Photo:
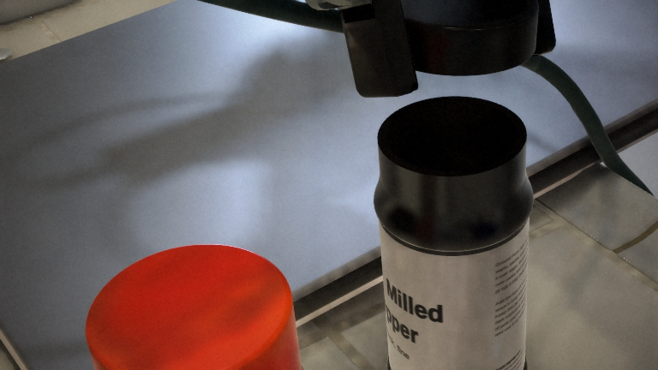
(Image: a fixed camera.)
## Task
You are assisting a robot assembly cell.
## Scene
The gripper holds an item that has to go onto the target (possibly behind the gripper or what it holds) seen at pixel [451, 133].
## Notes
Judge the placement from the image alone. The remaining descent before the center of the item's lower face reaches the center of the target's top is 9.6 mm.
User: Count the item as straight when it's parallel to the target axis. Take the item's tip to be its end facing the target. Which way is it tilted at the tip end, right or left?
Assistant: left
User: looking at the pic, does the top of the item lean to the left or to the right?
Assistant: right
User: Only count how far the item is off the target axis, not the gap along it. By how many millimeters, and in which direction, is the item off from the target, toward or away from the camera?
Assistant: 32.4 mm away from the camera
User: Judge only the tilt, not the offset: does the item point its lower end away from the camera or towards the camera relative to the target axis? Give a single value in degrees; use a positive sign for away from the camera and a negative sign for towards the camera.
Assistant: -6
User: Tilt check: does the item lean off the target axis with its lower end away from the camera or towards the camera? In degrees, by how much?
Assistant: 6° towards
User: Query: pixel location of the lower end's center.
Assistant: (456, 45)
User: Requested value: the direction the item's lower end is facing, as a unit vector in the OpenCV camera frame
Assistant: [0.02, 0.87, 0.50]
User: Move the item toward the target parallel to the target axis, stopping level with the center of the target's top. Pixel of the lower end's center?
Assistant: (456, 74)
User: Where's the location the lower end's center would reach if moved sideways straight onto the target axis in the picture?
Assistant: (451, 102)
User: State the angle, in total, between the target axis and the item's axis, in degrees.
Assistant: 6
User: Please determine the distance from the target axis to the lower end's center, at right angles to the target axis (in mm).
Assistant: 32.5
